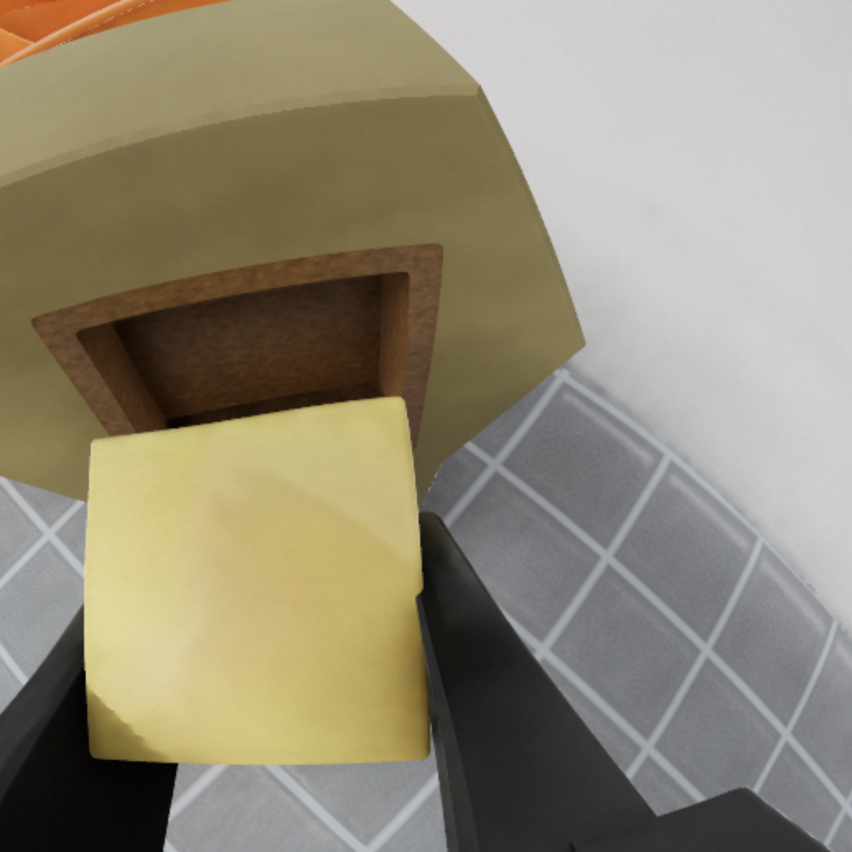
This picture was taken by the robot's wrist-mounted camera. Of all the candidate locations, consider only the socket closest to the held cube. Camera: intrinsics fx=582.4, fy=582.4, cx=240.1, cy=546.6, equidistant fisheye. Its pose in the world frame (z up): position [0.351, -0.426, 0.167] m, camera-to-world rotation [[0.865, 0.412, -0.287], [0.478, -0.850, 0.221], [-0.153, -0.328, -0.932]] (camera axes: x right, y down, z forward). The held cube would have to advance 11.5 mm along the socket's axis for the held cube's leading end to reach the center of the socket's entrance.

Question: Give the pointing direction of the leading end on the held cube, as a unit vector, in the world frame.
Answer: [-0.49, 0.86, 0.14]

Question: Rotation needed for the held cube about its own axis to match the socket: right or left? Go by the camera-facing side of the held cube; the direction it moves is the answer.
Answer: right

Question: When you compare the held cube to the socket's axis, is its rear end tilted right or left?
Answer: left

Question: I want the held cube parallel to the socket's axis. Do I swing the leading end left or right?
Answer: left

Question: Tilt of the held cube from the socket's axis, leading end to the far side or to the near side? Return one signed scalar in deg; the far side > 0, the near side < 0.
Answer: -8

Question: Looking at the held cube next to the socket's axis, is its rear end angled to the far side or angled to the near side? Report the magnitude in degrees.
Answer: 8° to the far side

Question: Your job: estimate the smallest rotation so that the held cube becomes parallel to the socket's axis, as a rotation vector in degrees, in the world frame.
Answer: [-6, -5, 6]

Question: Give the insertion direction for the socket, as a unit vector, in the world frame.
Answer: [-0.59, 0.81, 0.00]

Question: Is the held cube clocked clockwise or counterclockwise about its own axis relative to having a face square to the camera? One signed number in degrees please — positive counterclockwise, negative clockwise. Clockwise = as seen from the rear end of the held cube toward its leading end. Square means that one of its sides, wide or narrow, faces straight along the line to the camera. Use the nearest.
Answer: 12

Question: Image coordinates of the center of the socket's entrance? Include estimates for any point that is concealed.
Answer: (267, 393)

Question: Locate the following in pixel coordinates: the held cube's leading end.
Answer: (276, 466)

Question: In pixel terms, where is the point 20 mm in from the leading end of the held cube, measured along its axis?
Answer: (284, 622)

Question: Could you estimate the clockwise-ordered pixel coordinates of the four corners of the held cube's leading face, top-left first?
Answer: (89, 437), (409, 389), (410, 490), (198, 512)

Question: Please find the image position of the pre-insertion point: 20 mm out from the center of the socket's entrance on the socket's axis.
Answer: (290, 525)

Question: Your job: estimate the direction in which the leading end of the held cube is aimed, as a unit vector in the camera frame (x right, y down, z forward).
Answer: [-0.03, -0.98, 0.20]

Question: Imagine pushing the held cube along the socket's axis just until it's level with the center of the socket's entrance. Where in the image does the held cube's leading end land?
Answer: (264, 394)

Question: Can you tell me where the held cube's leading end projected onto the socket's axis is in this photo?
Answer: (280, 464)

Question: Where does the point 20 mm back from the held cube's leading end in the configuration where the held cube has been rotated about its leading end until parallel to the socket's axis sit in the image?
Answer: (301, 616)

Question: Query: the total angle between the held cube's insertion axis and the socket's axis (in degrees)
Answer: 10
